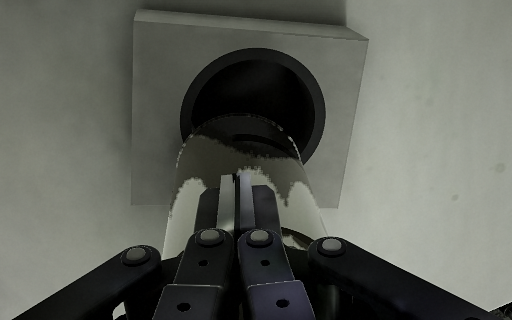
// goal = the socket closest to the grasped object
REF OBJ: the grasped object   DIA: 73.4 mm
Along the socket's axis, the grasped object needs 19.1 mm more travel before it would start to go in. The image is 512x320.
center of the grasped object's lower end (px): (239, 172)
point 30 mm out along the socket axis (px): (262, 139)

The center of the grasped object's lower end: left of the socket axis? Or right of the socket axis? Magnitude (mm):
19.0 mm left

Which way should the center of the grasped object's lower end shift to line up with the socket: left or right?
right
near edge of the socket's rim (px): (233, 63)
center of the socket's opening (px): (254, 121)
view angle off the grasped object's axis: 24.6°
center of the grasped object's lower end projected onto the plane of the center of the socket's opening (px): (235, 159)

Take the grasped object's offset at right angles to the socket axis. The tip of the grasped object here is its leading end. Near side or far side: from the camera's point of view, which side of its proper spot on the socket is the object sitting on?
Far side

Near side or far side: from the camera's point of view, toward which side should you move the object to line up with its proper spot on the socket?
Near side
